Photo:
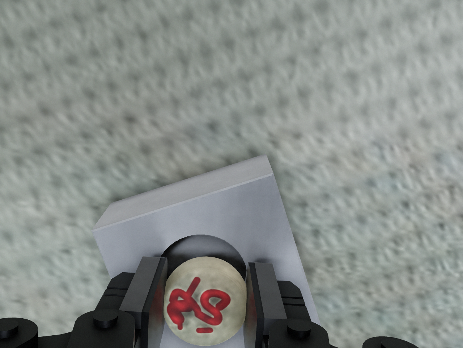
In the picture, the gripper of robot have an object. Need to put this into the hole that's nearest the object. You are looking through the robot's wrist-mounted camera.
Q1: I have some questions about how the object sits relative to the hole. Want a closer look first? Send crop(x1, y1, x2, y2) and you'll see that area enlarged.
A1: crop(130, 138, 340, 348)
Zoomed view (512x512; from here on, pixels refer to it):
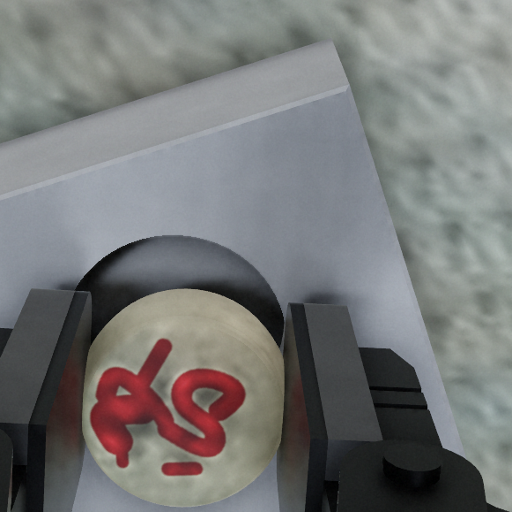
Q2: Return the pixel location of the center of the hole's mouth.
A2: [173, 342]
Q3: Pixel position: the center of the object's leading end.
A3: [185, 376]
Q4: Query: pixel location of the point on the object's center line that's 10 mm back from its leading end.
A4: [183, 414]
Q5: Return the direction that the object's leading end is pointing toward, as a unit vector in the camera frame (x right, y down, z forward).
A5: [-0.02, -0.22, 0.98]
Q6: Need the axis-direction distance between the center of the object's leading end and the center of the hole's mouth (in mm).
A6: 0 mm
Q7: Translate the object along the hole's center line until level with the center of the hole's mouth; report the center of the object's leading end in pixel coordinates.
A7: [185, 376]
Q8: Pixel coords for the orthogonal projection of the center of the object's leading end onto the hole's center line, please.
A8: [173, 342]
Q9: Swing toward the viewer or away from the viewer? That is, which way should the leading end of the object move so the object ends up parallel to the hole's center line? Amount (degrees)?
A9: Toward, 1°
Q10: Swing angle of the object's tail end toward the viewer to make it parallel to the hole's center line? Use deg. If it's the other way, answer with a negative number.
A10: -1
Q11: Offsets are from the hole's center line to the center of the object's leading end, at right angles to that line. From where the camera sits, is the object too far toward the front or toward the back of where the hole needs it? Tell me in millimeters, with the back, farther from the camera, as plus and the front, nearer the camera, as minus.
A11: +4 mm
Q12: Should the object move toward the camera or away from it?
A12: toward
